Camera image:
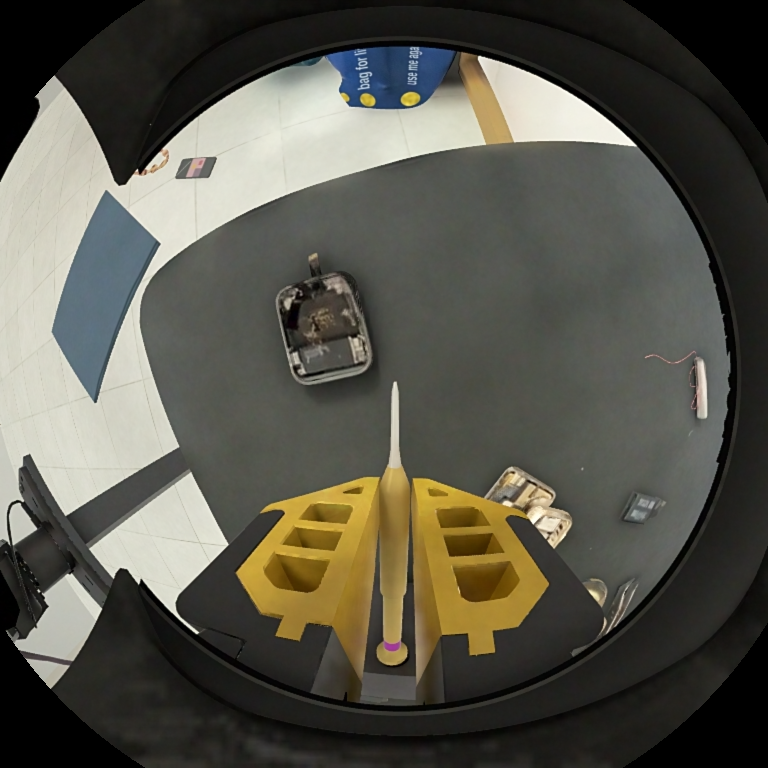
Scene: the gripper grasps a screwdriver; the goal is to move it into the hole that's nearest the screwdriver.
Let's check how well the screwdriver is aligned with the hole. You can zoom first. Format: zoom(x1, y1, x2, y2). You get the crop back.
zoom(330, 580, 450, 700)
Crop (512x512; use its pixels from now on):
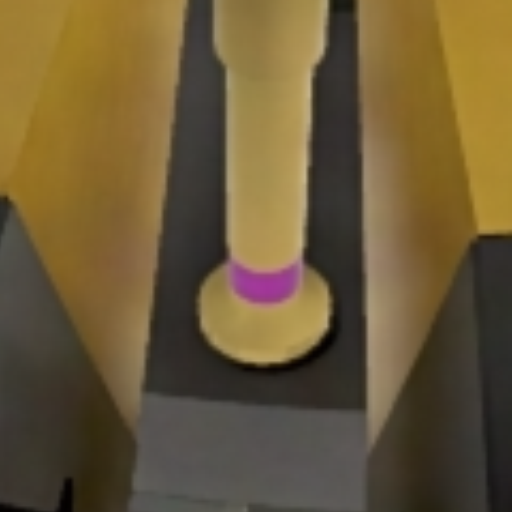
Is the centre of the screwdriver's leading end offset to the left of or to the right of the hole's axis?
left
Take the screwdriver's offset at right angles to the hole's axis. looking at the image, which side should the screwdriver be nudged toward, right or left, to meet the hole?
right
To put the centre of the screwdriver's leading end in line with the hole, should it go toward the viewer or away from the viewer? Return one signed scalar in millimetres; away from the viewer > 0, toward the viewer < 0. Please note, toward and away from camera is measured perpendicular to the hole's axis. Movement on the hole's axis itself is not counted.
3.7
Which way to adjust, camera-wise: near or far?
Far.
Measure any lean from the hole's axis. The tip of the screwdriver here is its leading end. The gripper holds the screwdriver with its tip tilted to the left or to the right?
The tip is tilted to the left.
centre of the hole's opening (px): [275, 320]
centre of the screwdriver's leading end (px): [264, 318]
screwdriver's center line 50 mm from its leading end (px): [269, 36]
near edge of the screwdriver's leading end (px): [279, 366]
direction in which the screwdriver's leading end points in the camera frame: [0.00, 0.99, 0.15]
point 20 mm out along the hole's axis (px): [248, 235]
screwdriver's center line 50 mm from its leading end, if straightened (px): [177, 47]
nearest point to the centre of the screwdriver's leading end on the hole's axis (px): [265, 291]
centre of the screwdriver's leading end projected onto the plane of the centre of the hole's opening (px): [274, 347]
